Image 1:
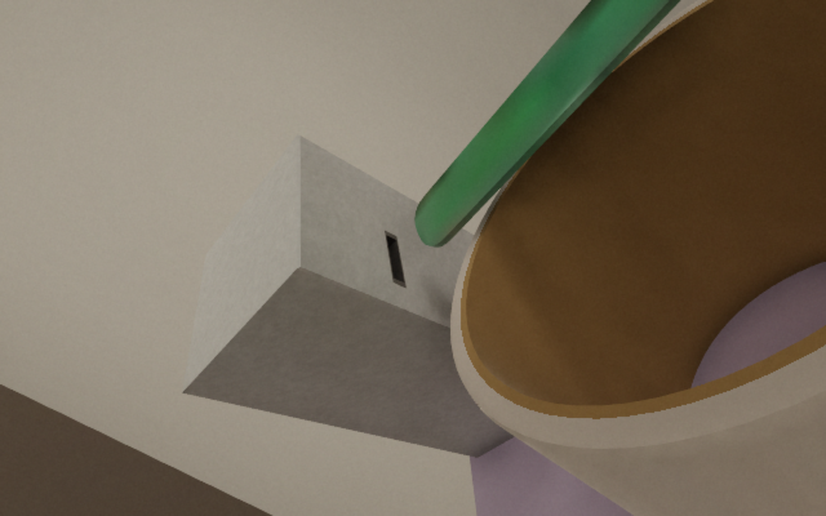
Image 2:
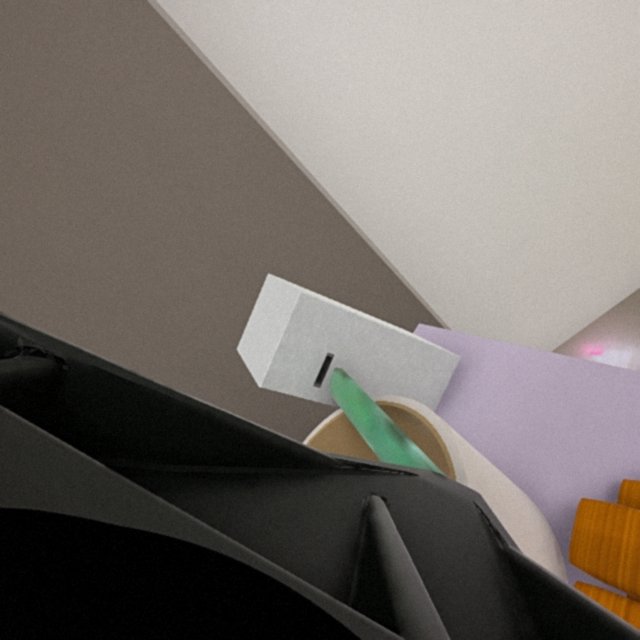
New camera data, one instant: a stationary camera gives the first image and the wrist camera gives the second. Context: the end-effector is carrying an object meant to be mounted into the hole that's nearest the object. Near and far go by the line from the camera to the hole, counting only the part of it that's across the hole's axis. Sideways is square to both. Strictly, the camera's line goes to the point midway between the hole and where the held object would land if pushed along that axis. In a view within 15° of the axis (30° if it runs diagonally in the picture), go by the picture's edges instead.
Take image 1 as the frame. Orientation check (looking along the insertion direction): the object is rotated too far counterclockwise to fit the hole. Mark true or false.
True

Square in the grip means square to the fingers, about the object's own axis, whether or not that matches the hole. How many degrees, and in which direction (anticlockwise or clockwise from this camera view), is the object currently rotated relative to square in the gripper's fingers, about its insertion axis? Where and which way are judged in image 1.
10°, anticlockwise

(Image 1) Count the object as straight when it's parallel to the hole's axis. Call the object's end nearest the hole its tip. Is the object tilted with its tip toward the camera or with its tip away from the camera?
It's tilted 5° with its tip away from the camera.

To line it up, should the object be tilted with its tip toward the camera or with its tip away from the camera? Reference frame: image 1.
Tilt it 5° with its tip toward the camera.

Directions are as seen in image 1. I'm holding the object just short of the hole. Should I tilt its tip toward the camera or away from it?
Toward the camera.

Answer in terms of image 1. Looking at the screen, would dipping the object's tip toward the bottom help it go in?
No
